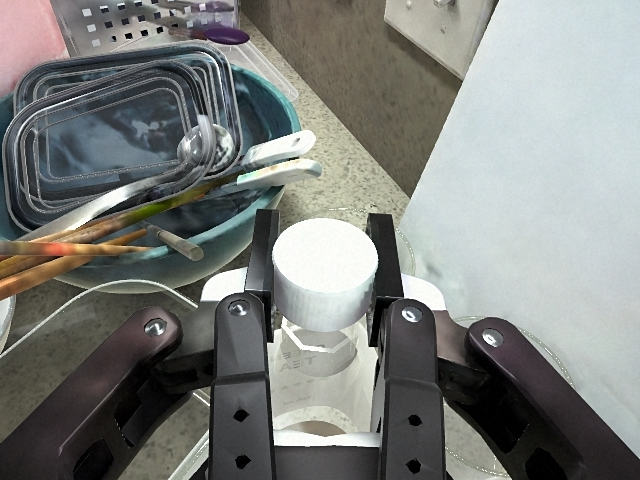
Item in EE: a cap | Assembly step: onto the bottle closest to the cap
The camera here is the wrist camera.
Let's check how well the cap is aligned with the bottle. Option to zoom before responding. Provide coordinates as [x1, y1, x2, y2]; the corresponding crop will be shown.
[220, 200, 420, 400]
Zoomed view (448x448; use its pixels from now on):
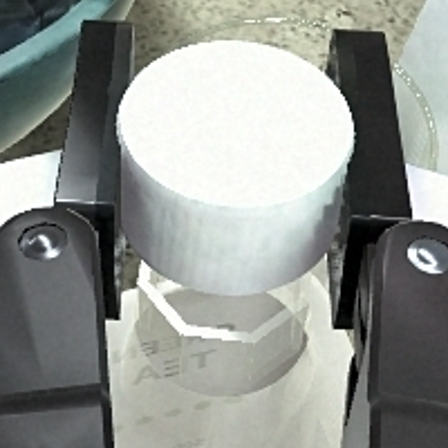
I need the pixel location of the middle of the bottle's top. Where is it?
(227, 262)
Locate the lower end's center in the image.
(228, 203)
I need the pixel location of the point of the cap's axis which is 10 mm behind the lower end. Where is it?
(233, 153)
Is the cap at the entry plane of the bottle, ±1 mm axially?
No
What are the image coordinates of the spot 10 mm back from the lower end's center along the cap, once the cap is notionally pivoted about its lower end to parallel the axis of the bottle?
(231, 158)
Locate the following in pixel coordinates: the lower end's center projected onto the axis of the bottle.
(229, 234)
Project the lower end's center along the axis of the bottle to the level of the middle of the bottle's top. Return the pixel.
(226, 232)
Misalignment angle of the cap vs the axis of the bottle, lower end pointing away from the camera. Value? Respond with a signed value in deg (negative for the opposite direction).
-5
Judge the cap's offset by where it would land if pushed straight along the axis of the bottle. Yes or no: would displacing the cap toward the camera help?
Yes
